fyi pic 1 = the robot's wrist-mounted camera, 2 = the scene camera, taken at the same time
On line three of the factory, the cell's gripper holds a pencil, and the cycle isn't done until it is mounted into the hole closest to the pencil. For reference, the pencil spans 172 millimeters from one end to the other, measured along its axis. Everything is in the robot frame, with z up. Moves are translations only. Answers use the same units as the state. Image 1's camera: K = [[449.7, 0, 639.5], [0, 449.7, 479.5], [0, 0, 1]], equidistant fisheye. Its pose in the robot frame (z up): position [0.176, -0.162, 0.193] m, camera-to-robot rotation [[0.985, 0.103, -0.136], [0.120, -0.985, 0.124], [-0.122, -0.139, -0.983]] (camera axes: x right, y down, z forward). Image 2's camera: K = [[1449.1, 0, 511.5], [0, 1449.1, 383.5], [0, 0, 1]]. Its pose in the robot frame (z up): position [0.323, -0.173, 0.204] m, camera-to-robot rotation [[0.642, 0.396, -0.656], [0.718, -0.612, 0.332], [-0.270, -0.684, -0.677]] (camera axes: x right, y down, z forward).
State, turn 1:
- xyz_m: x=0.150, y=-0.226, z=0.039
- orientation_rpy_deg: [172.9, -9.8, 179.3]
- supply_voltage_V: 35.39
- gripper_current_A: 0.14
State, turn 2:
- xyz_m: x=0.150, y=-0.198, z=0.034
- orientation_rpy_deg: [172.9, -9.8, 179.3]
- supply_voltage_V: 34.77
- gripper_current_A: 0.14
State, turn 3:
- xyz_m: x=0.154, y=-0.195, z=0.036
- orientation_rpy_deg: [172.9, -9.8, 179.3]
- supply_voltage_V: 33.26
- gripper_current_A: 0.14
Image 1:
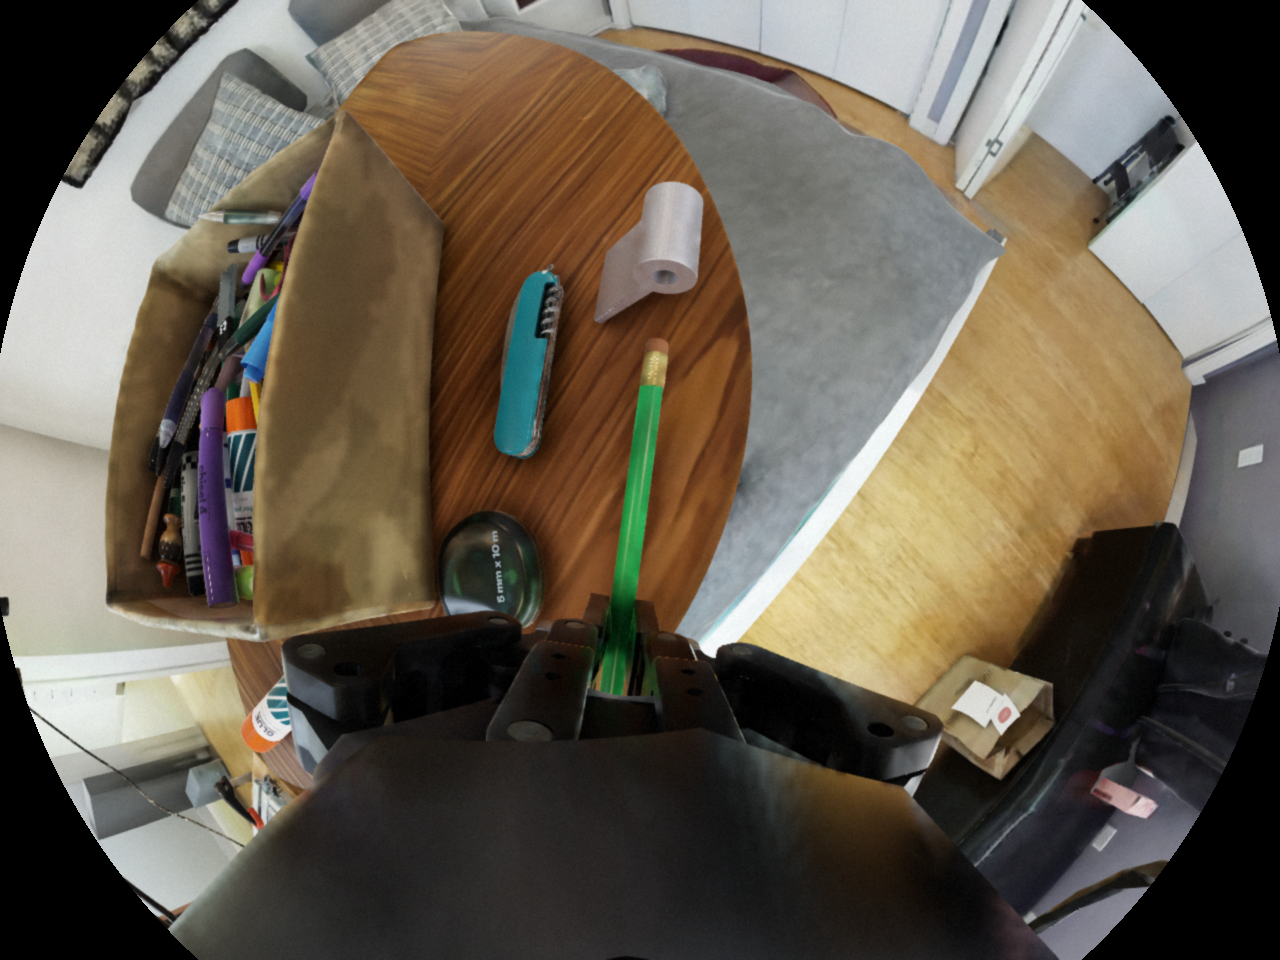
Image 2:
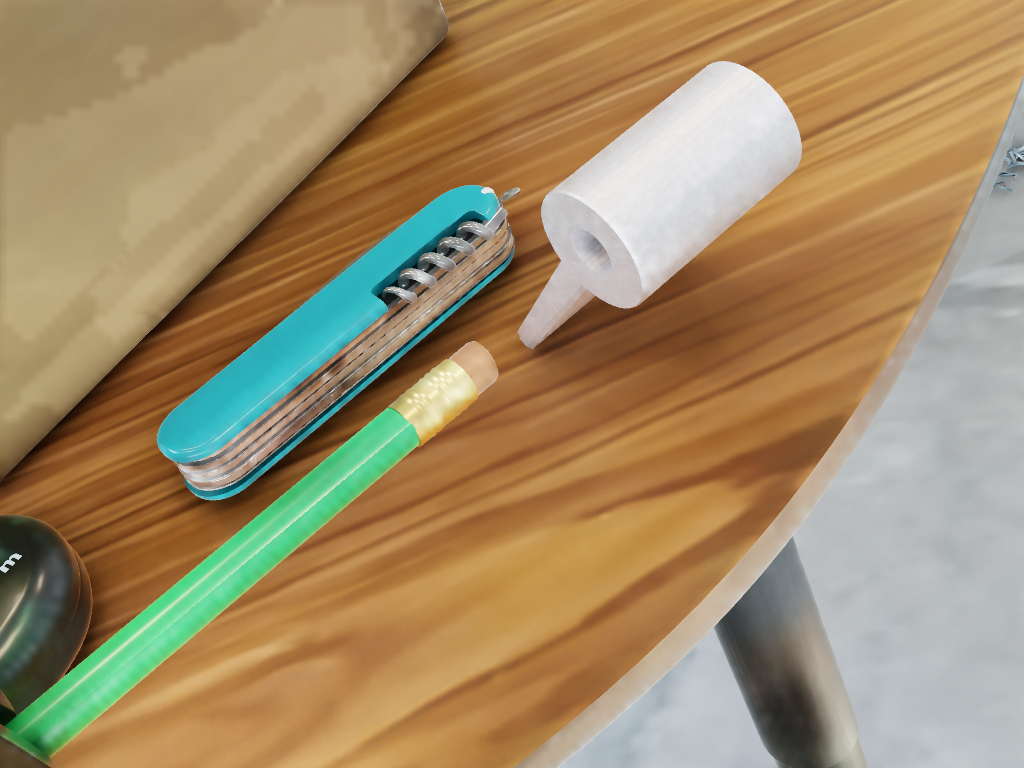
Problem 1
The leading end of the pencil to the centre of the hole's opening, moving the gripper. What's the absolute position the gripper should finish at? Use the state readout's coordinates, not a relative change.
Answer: x=0.154, y=-0.168, z=0.040
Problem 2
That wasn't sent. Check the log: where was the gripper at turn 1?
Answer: x=0.150, y=-0.226, z=0.039
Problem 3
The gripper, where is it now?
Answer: x=0.154, y=-0.195, z=0.036
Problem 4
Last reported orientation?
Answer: [172.9, -9.8, 179.3]
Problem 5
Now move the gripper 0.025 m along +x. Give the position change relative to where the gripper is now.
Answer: x=0.025, y=0.000, z=0.000
